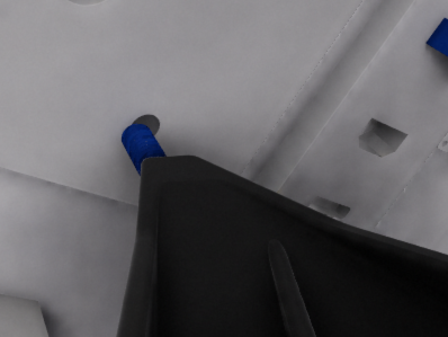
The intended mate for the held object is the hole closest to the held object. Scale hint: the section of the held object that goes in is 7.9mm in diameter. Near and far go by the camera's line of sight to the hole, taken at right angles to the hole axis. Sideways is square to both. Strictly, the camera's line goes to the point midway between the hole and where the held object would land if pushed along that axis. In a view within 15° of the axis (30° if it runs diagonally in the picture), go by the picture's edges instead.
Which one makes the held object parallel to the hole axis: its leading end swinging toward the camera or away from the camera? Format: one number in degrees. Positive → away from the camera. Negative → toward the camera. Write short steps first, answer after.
If it were straight, the held object would be seen about 45° from end-on
It's seen about 37° from end-on
Its tail end leans 45 - 37 = 8° toward the camera, so its leading end points away from the camera
=> -8
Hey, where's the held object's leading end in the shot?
[136, 136]
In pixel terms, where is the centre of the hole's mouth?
[144, 128]
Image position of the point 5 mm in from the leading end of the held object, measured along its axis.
[142, 147]
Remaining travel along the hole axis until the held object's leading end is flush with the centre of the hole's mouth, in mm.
1.6 mm
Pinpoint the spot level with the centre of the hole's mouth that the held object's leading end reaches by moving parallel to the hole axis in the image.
[133, 132]
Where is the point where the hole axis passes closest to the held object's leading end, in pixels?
[147, 132]
